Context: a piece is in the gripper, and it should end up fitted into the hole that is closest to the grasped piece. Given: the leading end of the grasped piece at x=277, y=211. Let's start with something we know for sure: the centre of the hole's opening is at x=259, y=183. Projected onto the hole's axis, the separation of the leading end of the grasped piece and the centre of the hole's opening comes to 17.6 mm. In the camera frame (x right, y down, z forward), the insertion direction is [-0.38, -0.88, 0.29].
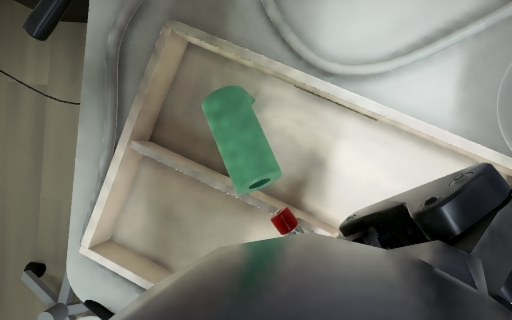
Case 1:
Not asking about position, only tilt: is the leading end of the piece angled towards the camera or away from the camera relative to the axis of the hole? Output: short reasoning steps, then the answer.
If it were straight, the piece would be seen about 83° from end-on
It's seen about 100° from end-on
Its tail end leans 100 - 83 = 17° away from the camera, so its leading end points towards the camera
=> Towards
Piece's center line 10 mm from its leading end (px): x=288, y=226
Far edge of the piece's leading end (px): x=275, y=210
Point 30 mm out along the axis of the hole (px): x=281, y=235
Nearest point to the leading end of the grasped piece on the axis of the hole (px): x=272, y=213
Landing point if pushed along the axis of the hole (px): x=264, y=181
